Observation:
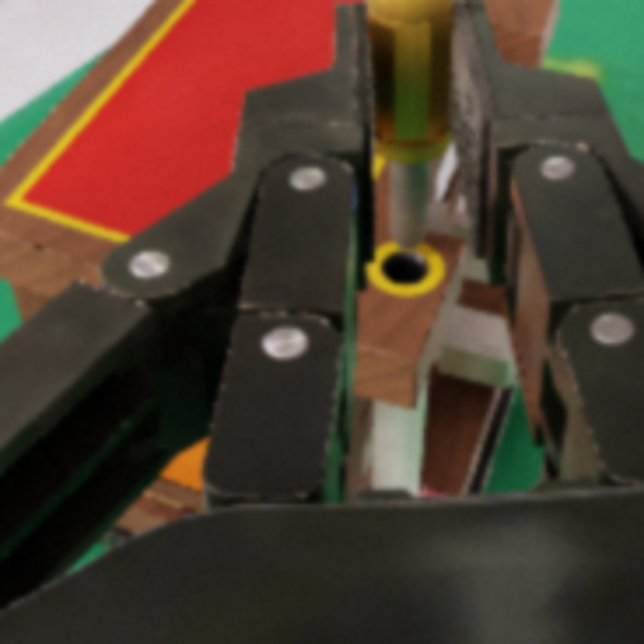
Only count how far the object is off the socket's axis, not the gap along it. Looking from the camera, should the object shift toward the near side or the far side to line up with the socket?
Near side
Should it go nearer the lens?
Yes
